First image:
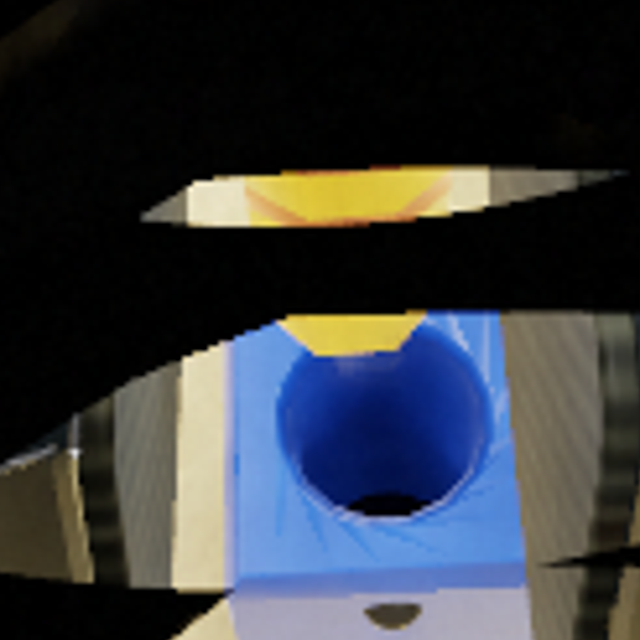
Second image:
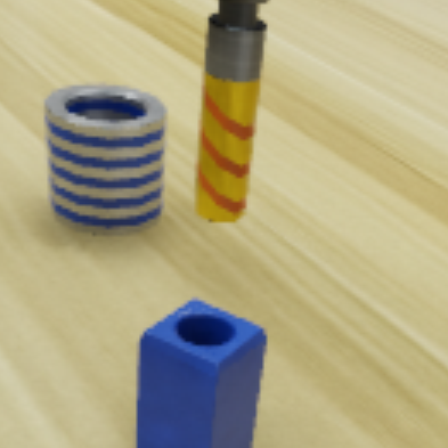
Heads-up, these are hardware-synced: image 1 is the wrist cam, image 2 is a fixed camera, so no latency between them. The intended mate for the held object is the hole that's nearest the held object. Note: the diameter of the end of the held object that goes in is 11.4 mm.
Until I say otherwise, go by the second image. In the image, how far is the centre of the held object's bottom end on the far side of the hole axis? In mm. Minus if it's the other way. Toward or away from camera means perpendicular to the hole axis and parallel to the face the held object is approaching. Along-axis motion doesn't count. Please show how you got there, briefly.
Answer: The second image: bottom at (219, 211), hole at (204, 329)
The first image: bottom at (350, 267), hole at (384, 419)
Let g be the gap along the axis, d the offset away from the second image's camera, and s the offset to the right in the second image
s ≈ 1.0 mm
In the second image it looks 27.2 mm out along the axis: 0.85 g + 0.53 d = 27.2
In the first image it looks -1.9 mm across the axis (right is positive): -0.84 d - 0.54 s = -1.9
Solving: g = 31.0 mm, d = 1.6 mm
Answer: 1.6

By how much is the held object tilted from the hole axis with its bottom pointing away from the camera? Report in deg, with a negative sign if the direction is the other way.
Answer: 1
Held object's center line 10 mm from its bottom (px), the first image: (347, 204)
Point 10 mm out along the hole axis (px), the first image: (383, 375)
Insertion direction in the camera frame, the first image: [-0.02, 0.51, 0.86]
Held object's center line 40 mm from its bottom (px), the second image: (236, 27)
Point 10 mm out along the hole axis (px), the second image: (207, 294)
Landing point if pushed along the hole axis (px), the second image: (209, 326)
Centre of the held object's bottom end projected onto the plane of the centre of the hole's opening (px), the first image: (358, 420)
